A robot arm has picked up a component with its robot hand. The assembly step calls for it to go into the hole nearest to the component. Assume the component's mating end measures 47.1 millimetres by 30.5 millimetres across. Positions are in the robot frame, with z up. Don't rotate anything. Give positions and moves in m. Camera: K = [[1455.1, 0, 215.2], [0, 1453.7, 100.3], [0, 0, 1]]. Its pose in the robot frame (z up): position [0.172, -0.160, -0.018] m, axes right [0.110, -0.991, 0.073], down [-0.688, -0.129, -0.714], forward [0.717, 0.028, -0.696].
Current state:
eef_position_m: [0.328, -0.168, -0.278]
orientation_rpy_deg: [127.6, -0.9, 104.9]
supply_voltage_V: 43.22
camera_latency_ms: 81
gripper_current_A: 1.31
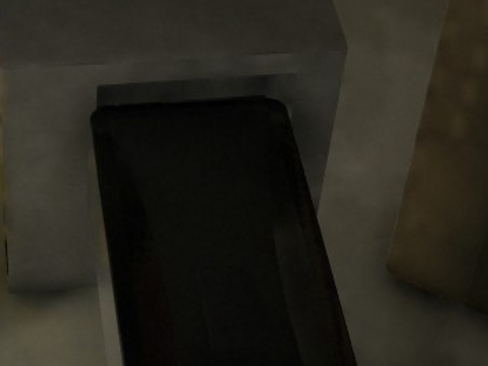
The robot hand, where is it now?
[0.328, -0.168, -0.278]
